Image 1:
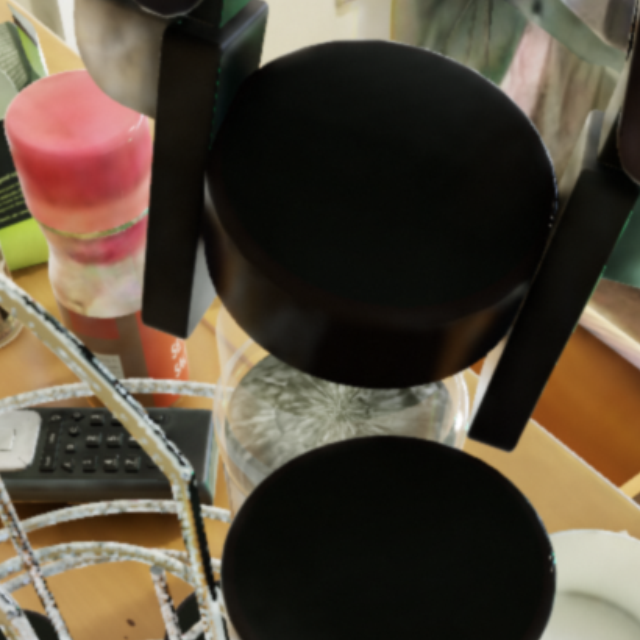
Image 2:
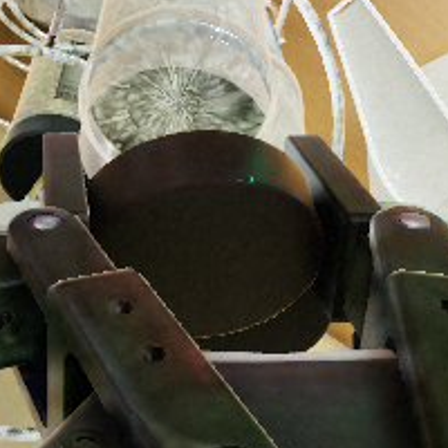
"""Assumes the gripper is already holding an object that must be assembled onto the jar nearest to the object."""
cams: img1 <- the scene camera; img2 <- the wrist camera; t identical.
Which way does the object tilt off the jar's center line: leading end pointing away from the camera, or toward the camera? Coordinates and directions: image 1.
away

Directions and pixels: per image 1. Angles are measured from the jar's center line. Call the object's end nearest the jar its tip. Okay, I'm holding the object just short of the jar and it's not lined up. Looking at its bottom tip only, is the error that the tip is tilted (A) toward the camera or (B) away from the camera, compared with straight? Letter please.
B

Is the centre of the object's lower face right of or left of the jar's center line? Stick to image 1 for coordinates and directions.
right

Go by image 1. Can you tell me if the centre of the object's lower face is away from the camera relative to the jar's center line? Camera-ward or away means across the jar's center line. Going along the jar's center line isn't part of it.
no

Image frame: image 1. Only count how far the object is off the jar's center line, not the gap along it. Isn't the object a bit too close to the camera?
Yes

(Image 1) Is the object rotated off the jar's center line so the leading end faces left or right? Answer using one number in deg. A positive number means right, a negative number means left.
-8

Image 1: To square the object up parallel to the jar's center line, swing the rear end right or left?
left
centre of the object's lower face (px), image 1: [367, 251]
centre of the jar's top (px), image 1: [340, 395]
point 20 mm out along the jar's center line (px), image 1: [343, 294]
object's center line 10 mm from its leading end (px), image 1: [381, 189]
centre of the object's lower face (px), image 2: [191, 216]
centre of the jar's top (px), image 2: [176, 111]
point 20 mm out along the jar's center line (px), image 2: [173, 166]
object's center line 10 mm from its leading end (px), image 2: [199, 256]
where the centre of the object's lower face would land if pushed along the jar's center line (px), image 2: [193, 126]
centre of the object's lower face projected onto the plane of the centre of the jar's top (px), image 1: [358, 414]

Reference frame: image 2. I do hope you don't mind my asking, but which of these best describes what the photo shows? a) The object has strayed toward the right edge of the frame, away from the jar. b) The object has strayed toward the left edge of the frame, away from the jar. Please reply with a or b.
a

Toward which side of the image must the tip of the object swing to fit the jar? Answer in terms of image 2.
Right
